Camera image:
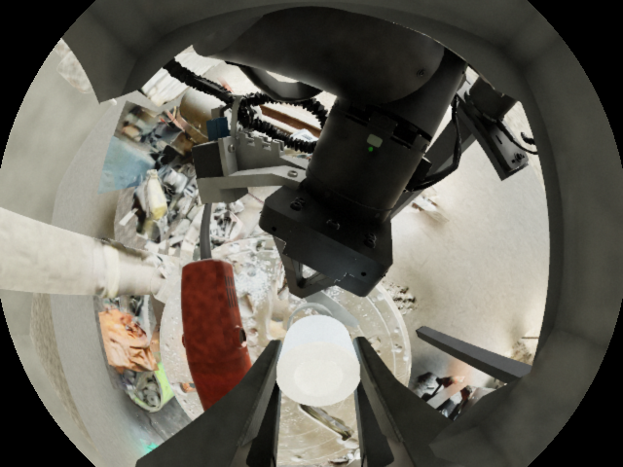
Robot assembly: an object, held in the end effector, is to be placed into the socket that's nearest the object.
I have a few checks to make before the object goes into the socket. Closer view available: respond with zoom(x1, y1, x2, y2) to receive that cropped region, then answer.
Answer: zoom(270, 250, 420, 400)
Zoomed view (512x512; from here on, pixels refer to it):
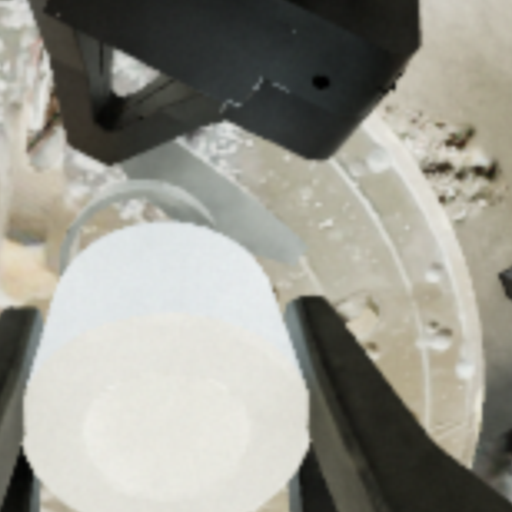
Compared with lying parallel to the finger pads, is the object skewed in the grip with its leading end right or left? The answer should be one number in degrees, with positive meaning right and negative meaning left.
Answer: 0
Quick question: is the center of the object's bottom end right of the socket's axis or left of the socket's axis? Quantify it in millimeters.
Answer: 5.6 mm right
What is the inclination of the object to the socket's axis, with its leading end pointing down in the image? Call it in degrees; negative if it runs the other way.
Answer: -11
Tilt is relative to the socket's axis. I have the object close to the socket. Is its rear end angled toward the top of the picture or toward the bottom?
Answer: Bottom
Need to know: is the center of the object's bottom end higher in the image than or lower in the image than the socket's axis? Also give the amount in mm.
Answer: 6.2 mm higher
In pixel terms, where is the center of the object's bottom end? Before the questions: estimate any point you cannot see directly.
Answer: x=163, y=318
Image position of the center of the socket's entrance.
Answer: x=141, y=270
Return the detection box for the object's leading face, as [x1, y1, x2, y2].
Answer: [52, 218, 273, 406]
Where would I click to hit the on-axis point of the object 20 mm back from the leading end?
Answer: x=165, y=387
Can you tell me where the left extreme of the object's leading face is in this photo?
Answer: x=52, y=317
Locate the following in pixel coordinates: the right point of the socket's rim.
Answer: x=216, y=270
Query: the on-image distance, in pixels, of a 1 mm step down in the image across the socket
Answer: 4.0
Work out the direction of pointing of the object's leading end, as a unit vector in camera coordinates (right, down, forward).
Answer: [0.01, 0.01, 1.00]
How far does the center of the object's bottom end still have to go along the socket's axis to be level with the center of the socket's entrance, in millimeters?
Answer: Hard to tell from nearly end-on: about 47 to 66 mm. A look from the side would settle it.
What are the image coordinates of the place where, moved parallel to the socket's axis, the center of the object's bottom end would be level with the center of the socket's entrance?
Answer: x=165, y=245
